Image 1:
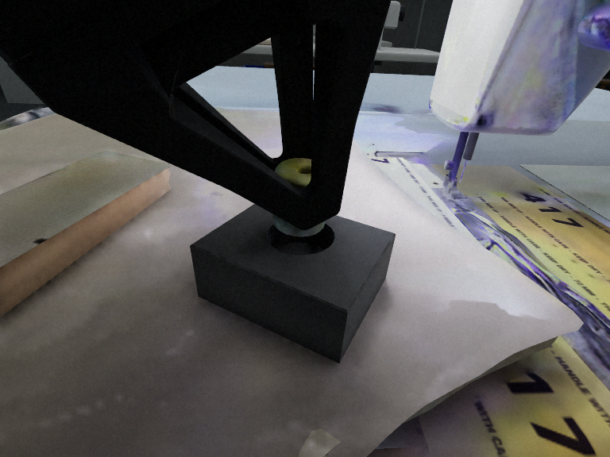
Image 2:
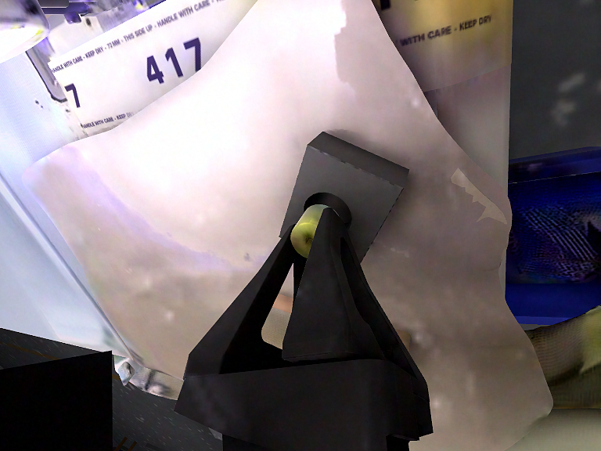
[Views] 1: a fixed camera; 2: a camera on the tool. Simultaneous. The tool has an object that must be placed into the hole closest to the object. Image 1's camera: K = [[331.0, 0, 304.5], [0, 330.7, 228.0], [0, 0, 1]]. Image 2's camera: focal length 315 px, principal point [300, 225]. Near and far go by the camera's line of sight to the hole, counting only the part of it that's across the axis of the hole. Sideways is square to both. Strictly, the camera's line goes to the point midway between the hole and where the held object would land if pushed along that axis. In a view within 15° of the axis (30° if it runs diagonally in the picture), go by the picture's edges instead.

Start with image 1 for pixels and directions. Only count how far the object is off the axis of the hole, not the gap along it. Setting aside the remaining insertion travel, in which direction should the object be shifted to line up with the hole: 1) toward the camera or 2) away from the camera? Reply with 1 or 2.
1
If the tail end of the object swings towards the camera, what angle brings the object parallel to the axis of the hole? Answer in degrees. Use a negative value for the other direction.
-5
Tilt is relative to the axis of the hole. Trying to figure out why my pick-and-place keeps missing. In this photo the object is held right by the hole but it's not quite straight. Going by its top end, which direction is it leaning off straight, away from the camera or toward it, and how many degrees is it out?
Toward the camera, 5°
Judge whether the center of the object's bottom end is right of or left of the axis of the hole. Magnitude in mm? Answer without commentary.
left, 1.1 mm
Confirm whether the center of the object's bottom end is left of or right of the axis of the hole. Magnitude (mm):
left, 1.1 mm
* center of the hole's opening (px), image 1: [300, 234]
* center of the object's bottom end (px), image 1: [298, 220]
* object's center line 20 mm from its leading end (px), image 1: [305, 172]
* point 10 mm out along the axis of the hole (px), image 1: [302, 211]
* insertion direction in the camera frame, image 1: [-0.05, 0.85, 0.53]
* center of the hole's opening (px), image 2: [327, 214]
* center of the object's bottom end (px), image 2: [321, 221]
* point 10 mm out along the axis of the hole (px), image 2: [320, 224]
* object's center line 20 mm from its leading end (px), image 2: [310, 240]
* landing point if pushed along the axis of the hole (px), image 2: [325, 216]
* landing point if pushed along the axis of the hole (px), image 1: [298, 232]
